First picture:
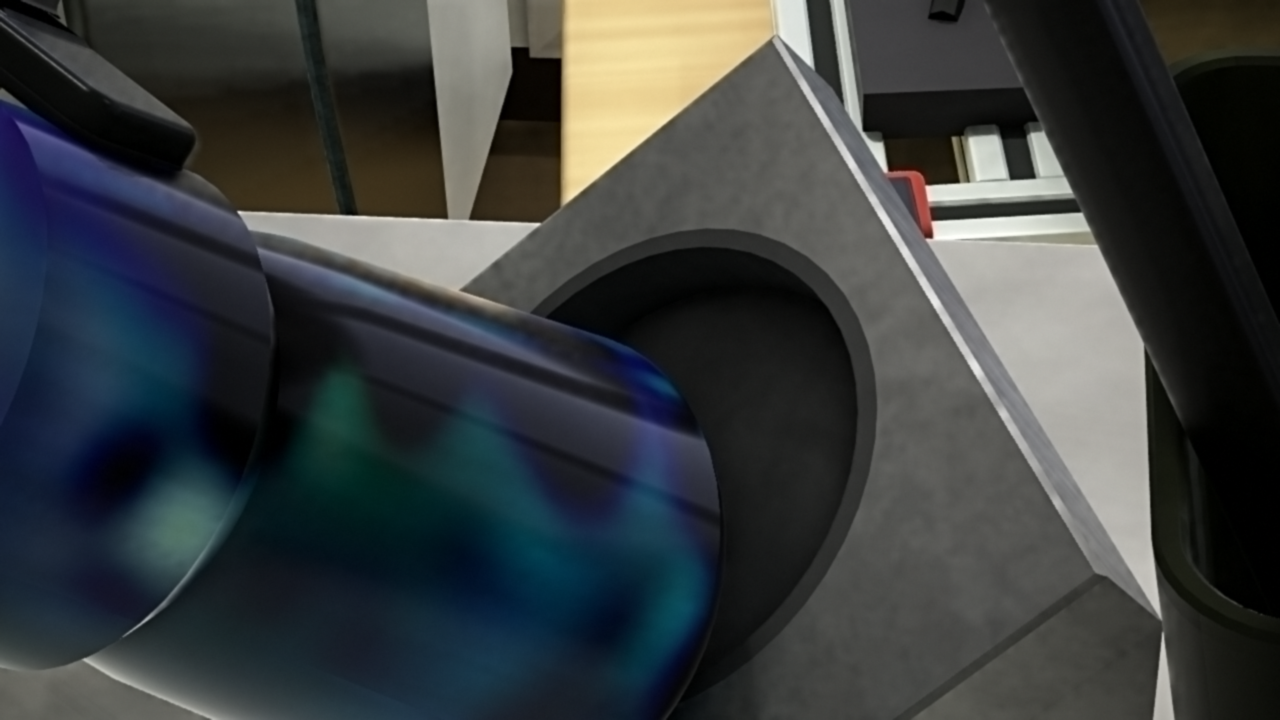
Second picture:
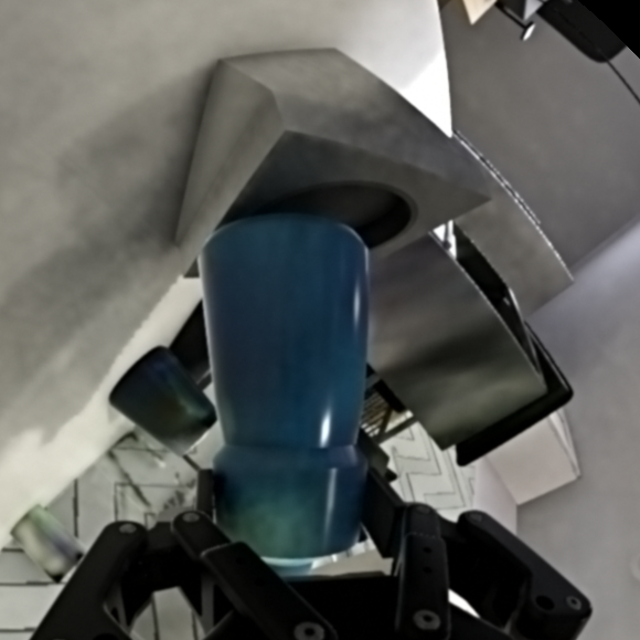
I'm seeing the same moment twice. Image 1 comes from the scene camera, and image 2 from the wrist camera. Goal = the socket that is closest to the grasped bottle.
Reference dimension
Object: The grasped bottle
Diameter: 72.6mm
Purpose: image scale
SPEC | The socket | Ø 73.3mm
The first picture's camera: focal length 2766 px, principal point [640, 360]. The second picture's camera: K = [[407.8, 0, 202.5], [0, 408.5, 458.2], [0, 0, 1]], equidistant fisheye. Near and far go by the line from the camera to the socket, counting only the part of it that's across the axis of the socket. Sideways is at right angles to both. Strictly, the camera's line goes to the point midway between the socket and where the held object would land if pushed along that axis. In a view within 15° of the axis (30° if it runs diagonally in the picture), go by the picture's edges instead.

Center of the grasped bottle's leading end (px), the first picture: [540, 580]
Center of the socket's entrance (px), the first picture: [641, 467]
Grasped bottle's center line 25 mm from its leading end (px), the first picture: [427, 539]
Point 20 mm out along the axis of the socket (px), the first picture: [565, 414]
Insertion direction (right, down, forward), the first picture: [0.55, 0.41, 0.73]
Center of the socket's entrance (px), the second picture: [330, 228]
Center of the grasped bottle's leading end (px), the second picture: [283, 248]
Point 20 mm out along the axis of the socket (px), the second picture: [340, 270]
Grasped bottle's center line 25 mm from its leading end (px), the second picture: [286, 302]
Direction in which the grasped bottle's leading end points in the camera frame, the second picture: [-0.02, -0.99, -0.11]
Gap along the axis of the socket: 7 mm
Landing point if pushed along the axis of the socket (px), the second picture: [280, 235]
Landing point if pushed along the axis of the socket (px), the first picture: [565, 596]
